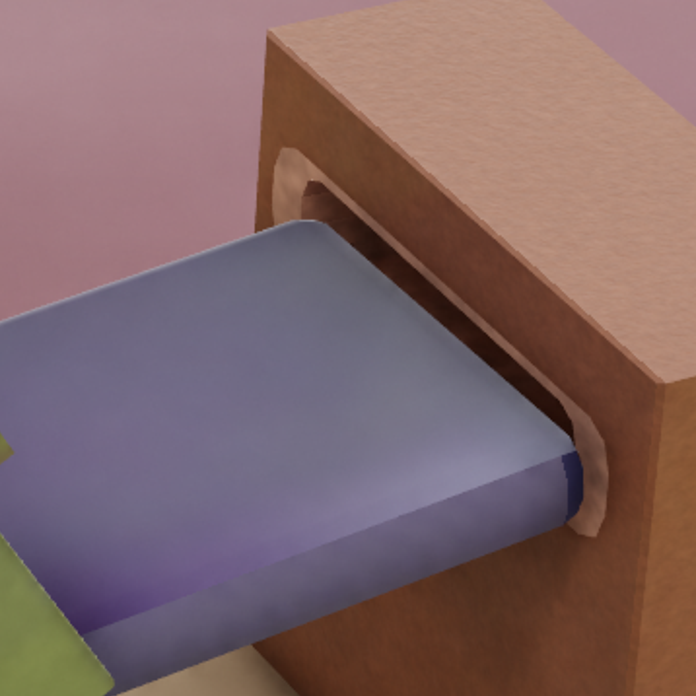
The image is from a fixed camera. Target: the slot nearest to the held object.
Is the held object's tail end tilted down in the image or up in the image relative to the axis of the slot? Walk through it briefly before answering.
Leading end at (454, 357)
50 mm back along its center line: (79, 493)
If it were straight, that would be at (77, 450)
The difference has a component of 42.6 px down in the image
At about 8.79 px/mm, that's 42.6 / 8.79 = 4.8 mm
Its tail end leans asin(4.8 / 50) = 6° that way, so its leading end points up in the image
Answer: Down

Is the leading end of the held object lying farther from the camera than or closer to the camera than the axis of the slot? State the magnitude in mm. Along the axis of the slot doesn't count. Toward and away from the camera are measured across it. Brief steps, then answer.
Leading end at (454, 357), slot at (433, 335)
Gap along the axis ≈ 1.3 mm
Pushed straight in, it lands at (464, 355)
Its miss has a component of 25.7 px closer to the camera
Scale that way ≈ 3.95 px/mm
Offset = 25.7 / 3.95 = 6.5 mm
Answer: Closer, 6.5 mm

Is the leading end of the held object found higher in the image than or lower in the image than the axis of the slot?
Lower

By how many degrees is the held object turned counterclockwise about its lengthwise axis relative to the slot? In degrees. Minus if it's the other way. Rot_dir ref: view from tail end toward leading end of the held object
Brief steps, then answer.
Across its leading end, its midline runs from (453, 322) to (456, 392)
Matched to the slot, that would run from (453, 322) to (455, 392)
So it's rolled about 1° counterclockwise
Answer: 1

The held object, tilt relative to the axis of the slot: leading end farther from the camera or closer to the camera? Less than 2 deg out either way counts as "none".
Closer

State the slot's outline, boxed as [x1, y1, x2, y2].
[297, 166, 578, 514]

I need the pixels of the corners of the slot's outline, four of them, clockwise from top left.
(304, 166), (578, 418), (569, 514), (297, 258)

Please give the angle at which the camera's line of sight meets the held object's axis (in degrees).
65 deg

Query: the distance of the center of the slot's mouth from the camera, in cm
68.0 cm
